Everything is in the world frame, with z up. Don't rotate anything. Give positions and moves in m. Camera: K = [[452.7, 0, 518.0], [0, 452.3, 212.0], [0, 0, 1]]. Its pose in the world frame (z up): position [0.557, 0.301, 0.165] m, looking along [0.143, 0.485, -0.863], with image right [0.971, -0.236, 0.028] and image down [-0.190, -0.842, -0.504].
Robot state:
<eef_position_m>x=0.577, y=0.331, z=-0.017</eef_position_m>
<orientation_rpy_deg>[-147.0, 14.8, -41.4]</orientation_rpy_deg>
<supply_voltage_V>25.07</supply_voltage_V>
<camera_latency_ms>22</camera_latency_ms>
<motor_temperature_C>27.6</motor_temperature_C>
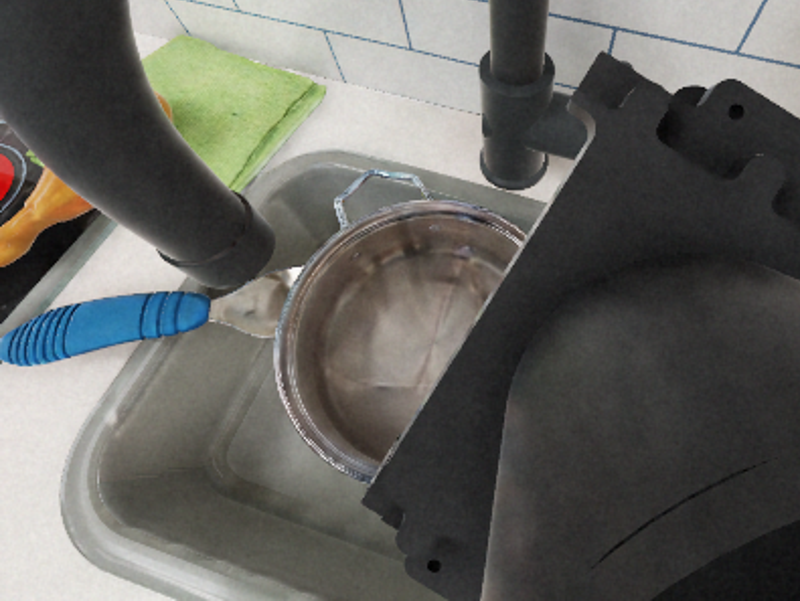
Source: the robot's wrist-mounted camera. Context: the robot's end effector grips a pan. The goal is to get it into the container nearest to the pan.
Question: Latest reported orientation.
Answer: [-147.0, 14.8, -41.4]
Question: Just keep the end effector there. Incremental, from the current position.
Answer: x=0.000, y=0.000, z=0.000
